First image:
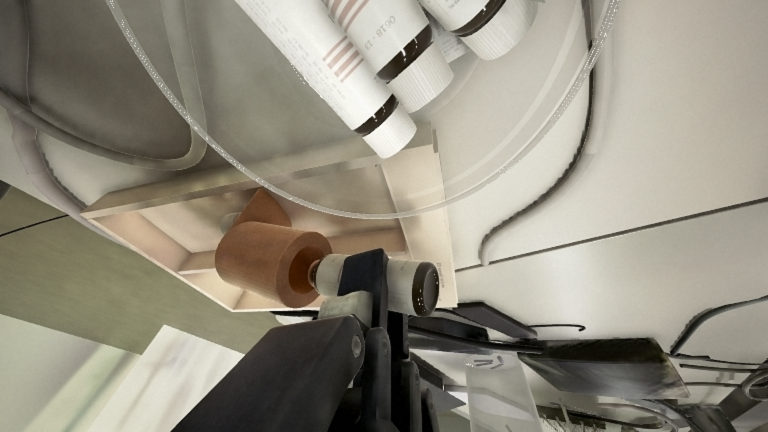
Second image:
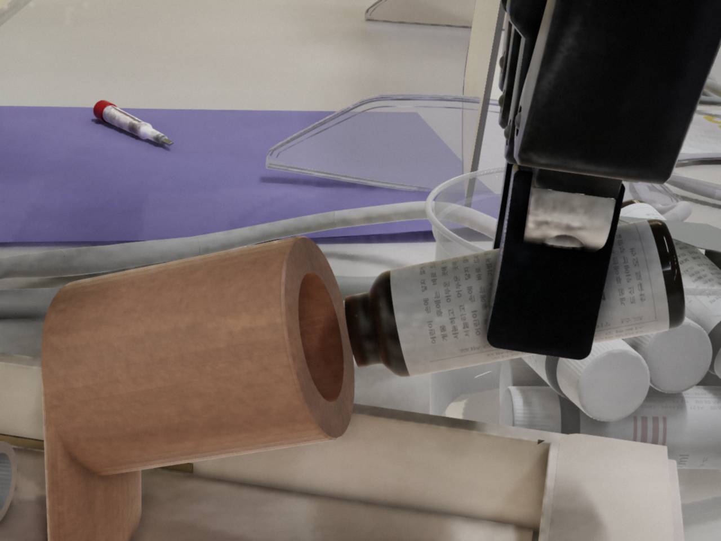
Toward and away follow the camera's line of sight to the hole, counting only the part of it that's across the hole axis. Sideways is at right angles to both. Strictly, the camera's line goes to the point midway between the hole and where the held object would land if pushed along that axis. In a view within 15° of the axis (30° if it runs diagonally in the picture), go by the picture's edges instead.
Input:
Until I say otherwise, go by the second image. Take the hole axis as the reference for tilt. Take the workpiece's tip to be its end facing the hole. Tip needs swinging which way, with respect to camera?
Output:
Away from the camera.
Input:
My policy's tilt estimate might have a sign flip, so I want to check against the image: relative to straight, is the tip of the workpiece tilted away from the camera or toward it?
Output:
The tip is tilted toward the camera.
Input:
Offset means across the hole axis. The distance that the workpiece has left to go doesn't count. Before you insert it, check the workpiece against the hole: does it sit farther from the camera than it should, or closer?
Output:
Closer
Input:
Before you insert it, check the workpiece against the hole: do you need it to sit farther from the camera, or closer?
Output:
Farther
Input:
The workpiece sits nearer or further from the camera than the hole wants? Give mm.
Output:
Nearer, 1.1 mm.
